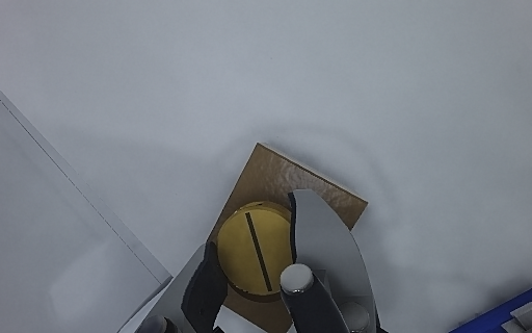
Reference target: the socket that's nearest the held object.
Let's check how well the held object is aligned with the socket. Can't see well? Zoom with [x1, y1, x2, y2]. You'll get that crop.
[170, 70, 430, 330]
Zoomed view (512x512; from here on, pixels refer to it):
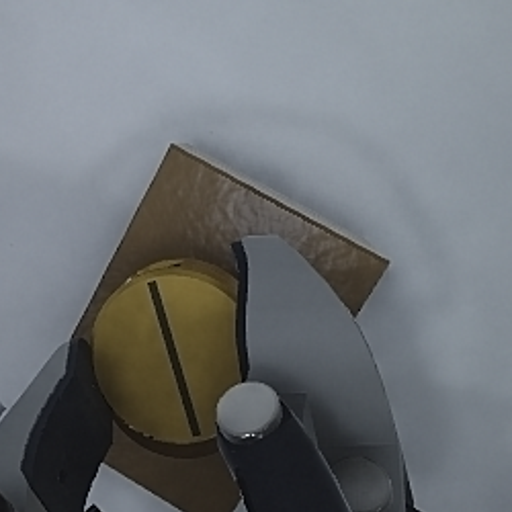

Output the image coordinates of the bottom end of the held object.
[183, 334]

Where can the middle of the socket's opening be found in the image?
[177, 381]

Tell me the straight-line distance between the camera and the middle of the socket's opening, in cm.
14.2 cm

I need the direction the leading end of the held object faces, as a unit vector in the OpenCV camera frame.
[0.12, -0.04, 0.99]

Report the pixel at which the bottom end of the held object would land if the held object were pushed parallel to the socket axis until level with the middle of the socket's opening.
[188, 321]

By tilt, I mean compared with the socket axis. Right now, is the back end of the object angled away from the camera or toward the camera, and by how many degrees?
Toward the camera, 4 degrees

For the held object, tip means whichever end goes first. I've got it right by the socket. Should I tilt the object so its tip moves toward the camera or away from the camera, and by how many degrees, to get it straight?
Tip toward the camera, 4°

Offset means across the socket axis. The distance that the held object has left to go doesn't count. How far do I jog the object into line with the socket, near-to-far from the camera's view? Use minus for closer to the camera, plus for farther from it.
+18 mm

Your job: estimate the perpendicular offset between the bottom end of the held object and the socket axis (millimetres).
18
